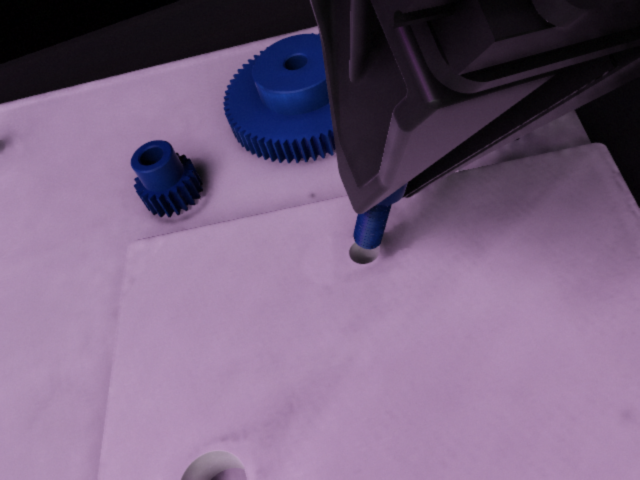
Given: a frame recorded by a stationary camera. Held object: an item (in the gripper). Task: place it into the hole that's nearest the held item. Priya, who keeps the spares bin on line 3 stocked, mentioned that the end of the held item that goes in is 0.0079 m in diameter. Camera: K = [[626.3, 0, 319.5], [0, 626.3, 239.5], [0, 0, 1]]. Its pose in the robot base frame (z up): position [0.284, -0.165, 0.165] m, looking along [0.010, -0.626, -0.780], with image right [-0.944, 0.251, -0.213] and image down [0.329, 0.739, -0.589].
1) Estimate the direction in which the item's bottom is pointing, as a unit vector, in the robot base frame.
[0.31, -0.05, -0.95]
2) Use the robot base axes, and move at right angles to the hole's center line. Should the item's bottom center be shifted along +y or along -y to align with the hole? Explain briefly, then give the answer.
Move right ≈ -1.7 mm, along [-1.00, 0.09, 0.00]
Move farther from the camera ≈ 2.5 mm, along [-0.09, -1.00, 0.00]
y: -1.7 × 0.09 + 2.5 × -1.0 = -2.7 mm
Answer: -y
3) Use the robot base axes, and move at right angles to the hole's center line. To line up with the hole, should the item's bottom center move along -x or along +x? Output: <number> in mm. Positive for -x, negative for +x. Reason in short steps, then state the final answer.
Move right ≈ -1.7 mm, along [-1.00, 0.09, 0.00]
Move farther from the camera ≈ 2.5 mm, along [-0.09, -1.00, 0.00]
x: -1.7 × -1.0 + 2.5 × -0.09 = 1.5 mm
Answer: -1.5
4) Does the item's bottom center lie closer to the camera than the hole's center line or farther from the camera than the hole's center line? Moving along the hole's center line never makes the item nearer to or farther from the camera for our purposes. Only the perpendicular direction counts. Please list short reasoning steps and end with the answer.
Bottom at (367, 237), hole at (364, 250)
Gap along the axis ≈ 8.8 mm
Pushed straight in, it lands at (372, 256)
Its miss has a component of 7.1 px closer to the camera
Scale that way ≈ 2.83 px/mm
Offset = 7.1 / 2.83 = 2.5 mm
Answer: closer
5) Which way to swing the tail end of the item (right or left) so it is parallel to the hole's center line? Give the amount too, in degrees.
18° left
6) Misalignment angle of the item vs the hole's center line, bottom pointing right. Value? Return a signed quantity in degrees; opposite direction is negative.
-18
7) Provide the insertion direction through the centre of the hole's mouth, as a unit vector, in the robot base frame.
[0.00, 0.00, -1.00]
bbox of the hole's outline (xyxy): [349, 238, 379, 263]
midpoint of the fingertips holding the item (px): (371, 183)
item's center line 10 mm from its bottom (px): (373, 213)
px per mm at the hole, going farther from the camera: 2.8
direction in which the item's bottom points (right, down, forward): [-0.10, 0.63, 0.77]
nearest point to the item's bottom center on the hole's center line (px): (359, 232)
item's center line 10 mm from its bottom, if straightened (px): (361, 215)
